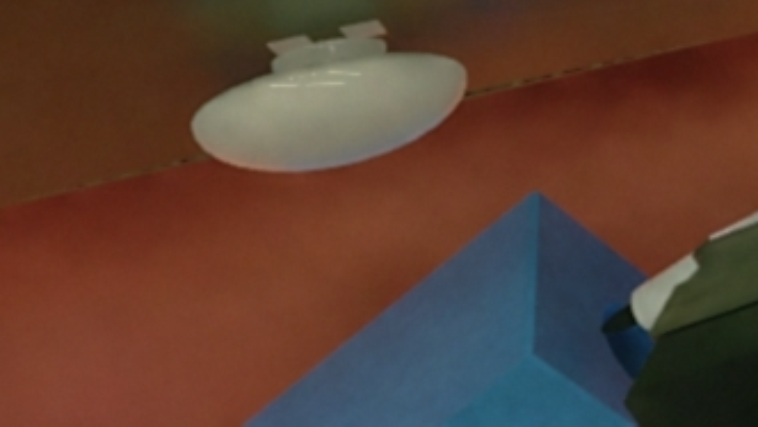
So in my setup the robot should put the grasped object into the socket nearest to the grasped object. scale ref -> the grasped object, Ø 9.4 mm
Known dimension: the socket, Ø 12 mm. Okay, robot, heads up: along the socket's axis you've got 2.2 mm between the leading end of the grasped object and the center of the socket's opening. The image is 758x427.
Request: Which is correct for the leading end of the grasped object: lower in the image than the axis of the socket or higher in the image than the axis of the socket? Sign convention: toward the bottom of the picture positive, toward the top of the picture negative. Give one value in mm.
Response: -4.1

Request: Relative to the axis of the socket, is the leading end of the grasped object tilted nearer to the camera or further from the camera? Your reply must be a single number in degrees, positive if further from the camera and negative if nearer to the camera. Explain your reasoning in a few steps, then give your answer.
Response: If it were straight, the grasped object would be seen about 65° from end-on
It's seen about 61° from end-on
Its tail end leans 65 - 61 = 4° nearer to the camera, so its leading end points further from the camera
Answer: +4

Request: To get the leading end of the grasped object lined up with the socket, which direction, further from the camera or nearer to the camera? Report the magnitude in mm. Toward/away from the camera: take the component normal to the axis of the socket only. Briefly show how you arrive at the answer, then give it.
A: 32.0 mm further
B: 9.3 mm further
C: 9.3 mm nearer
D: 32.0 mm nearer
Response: Leading end at [603, 330], socket at [640, 348]
Gap along the axis ≈ 2.2 mm
Pushed straight in, it lands at [586, 343]
Its miss has a component of 40.4 px nearer to the camera
Scale that way ≈ 4.35 px/mm
Offset = 40.4 / 4.35 = 9.3 mm
Answer: B

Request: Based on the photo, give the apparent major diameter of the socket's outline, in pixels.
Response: 108 px

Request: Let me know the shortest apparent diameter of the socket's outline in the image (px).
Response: 49 px
